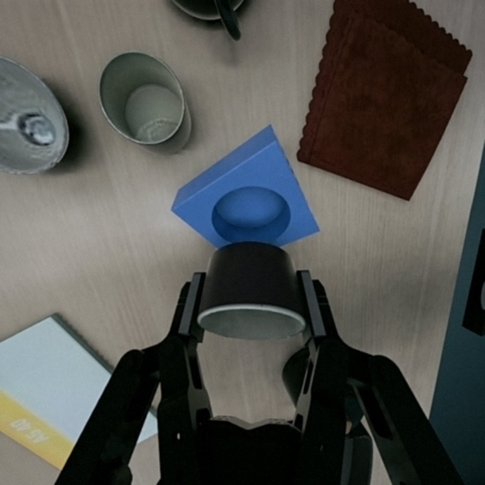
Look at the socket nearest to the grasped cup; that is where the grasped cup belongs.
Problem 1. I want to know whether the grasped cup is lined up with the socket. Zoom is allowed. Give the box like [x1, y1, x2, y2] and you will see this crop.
[110, 130, 350, 370]
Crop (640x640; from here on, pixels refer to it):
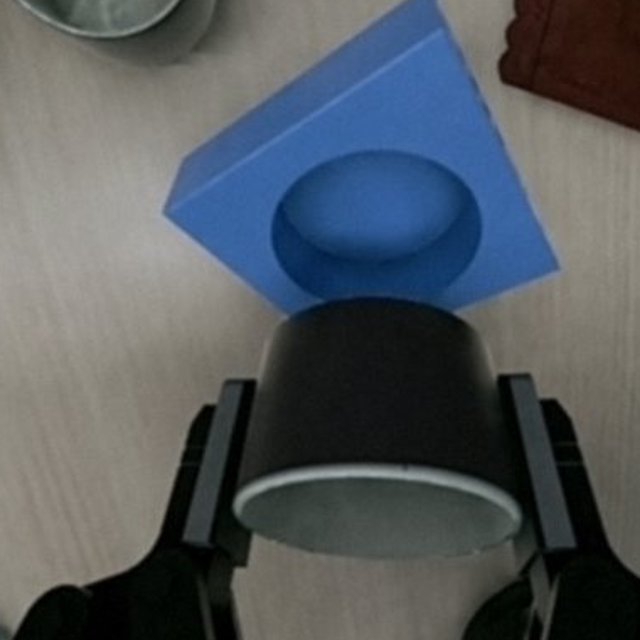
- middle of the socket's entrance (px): (376, 242)
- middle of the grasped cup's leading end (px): (376, 361)
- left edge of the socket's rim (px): (272, 249)
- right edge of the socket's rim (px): (482, 236)
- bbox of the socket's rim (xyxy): [271, 149, 482, 309]
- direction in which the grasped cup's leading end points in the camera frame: [0.05, -0.76, 0.65]
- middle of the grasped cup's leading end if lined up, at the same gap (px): (382, 340)
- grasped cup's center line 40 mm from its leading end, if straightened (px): (384, 524)
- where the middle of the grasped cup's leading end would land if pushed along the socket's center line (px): (371, 265)

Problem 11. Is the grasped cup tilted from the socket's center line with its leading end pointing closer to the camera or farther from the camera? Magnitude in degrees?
0°

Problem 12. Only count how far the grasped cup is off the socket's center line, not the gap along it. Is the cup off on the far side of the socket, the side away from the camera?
Yes

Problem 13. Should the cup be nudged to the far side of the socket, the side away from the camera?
No
